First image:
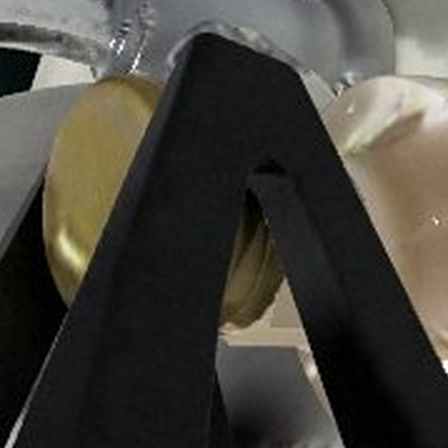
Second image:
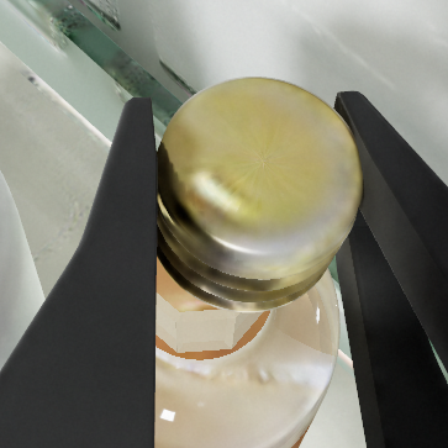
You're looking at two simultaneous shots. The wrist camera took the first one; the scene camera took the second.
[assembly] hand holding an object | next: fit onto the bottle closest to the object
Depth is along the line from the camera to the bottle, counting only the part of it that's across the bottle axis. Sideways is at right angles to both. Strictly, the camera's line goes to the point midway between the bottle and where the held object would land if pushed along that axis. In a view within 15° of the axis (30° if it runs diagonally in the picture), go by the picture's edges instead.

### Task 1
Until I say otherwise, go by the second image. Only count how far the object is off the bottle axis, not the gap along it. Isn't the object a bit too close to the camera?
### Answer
No
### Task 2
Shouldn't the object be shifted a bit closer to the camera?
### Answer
Yes
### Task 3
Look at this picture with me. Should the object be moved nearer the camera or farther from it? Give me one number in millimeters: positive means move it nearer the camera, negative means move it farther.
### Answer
+3.1 mm
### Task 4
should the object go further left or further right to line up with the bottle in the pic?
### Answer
further left
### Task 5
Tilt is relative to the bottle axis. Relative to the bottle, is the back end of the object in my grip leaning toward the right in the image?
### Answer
Yes
